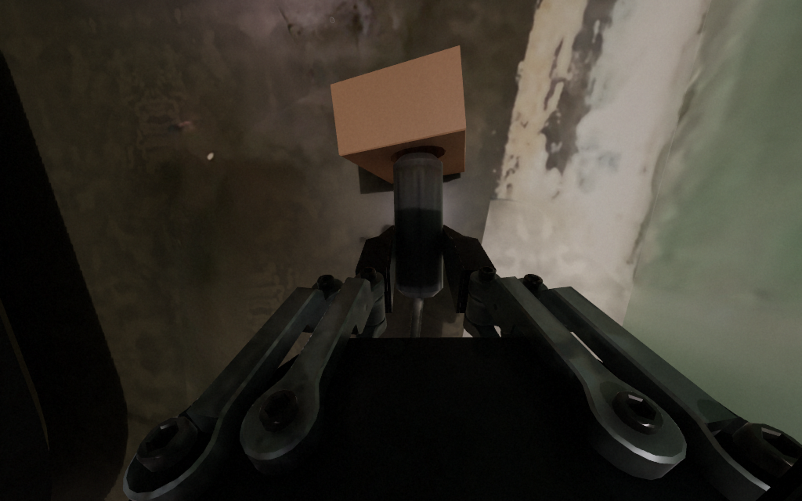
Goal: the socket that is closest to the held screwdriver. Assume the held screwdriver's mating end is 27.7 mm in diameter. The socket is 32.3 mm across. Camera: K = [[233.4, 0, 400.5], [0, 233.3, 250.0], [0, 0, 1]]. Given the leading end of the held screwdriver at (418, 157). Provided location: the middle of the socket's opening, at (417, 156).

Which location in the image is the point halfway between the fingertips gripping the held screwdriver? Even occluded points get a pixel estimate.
(418, 229)
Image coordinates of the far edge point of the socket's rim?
(418, 163)
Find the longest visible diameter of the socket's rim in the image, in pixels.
56
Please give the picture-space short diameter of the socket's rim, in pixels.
17
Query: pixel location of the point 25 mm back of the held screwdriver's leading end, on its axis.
(417, 203)
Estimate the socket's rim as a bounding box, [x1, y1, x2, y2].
[390, 145, 445, 164]
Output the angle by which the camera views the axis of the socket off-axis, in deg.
74
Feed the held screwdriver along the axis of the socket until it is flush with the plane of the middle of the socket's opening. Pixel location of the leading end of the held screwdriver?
(417, 153)
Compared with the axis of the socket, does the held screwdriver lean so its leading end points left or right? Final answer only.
Right
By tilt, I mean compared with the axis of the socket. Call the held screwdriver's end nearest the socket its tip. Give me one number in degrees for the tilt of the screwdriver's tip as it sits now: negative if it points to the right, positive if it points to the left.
-6°
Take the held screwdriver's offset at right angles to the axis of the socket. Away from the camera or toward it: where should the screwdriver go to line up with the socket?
Away from it
